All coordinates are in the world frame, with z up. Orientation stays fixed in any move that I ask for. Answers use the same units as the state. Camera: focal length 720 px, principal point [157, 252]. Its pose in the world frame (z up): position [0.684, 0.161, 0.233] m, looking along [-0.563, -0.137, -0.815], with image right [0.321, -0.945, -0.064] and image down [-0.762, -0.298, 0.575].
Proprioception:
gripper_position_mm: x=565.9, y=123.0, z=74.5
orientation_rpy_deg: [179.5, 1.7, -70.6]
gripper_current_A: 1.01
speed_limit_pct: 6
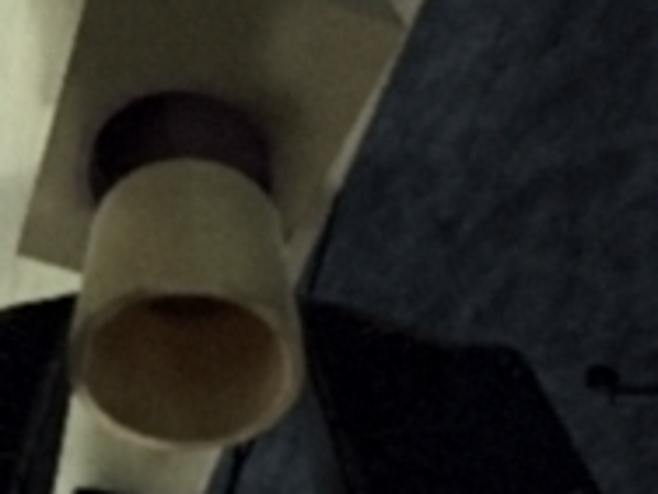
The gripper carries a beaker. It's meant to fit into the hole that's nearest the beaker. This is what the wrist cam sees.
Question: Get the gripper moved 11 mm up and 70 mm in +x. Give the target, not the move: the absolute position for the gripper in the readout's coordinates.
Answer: x=635.9, y=123.0, z=85.5
